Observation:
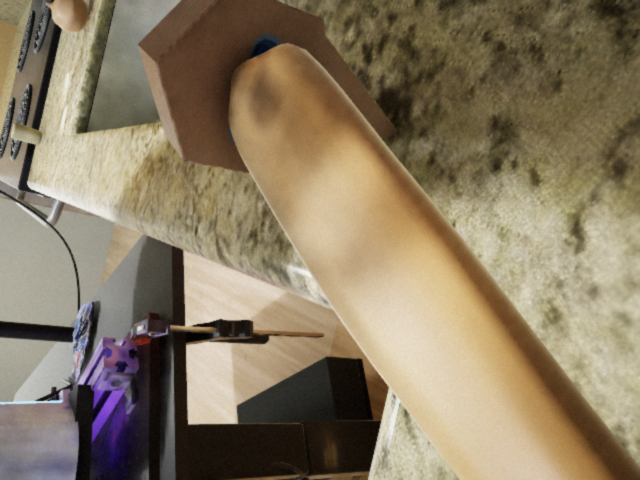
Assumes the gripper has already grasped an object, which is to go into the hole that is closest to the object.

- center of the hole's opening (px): [254, 90]
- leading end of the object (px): [245, 80]
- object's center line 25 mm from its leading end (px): [266, 110]
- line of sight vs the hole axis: 25°
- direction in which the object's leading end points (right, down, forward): [-0.33, -0.55, 0.77]
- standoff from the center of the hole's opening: 0.001 m
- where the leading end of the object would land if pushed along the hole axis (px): [244, 79]

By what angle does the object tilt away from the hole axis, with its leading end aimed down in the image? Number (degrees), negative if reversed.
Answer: -4

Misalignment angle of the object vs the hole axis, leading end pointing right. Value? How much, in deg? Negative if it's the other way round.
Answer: 7

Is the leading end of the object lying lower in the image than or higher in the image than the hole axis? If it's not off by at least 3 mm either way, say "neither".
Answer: higher

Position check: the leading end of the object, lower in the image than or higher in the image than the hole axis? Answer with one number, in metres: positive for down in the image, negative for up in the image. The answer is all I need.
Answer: -0.004

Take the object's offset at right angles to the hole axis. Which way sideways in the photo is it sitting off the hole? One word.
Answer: left
